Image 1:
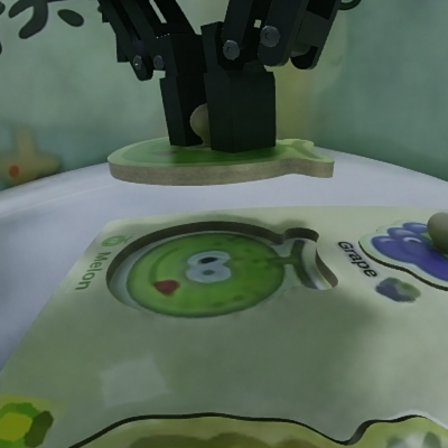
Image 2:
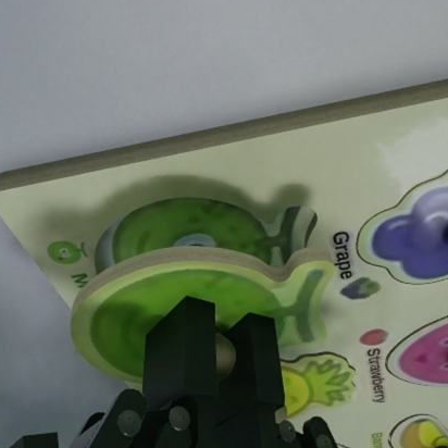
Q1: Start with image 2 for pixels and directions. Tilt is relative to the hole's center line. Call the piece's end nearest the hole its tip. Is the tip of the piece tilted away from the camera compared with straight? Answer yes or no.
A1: no

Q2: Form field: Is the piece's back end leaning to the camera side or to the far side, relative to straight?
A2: The back end leans 4° to the far side.

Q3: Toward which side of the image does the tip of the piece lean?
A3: Left

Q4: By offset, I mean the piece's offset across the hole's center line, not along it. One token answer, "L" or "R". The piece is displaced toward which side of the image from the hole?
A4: L

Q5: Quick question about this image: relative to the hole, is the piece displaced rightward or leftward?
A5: It's displaced leftward.

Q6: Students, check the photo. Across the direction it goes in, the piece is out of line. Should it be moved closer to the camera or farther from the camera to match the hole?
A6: Farther

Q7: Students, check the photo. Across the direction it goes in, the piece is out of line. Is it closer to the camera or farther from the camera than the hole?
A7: Closer
